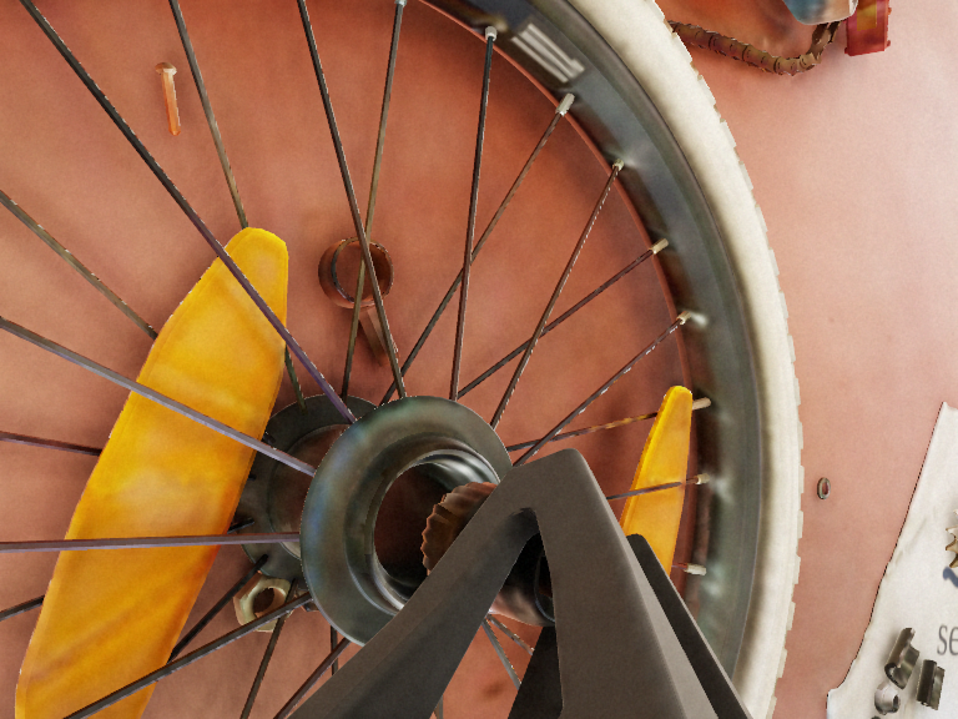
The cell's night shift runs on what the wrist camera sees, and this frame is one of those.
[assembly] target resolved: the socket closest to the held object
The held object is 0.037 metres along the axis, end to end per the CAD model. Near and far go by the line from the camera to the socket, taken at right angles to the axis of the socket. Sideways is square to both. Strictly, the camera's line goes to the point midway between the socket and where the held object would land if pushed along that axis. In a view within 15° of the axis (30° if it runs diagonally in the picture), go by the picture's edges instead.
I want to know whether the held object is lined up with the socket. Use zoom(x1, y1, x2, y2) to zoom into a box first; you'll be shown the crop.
zoom(220, 370, 520, 670)
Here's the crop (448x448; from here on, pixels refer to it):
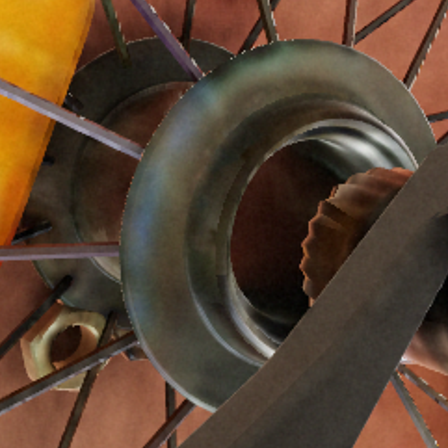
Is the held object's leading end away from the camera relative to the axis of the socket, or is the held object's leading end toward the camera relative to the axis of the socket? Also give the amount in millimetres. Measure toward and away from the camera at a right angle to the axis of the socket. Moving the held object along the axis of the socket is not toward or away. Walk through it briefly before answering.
Leading end at [366, 252], socket at [333, 238]
Gap along the axis ≈ 14.3 mm
Pushed straight in, it lands at [311, 233]
Its miss has a component of 22.2 px toward the camera
Scale that way ≈ 5.51 px/mm
Offset = 22.2 / 5.51 = 4.0 mm
=> toward, 4.0 mm
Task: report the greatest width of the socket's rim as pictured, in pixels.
234 px
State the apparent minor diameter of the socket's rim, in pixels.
185 px
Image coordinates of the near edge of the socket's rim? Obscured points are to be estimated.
[239, 206]
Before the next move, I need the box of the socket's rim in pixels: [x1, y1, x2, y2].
[231, 123, 422, 354]
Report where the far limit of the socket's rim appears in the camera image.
[416, 266]
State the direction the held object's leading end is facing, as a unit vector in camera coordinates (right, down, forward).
[-0.59, 0.03, 0.80]
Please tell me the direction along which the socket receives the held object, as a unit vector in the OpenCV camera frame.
[-0.59, 0.02, 0.81]
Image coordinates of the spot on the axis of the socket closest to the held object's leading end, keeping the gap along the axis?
[389, 257]
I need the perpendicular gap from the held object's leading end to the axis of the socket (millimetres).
4.0 mm
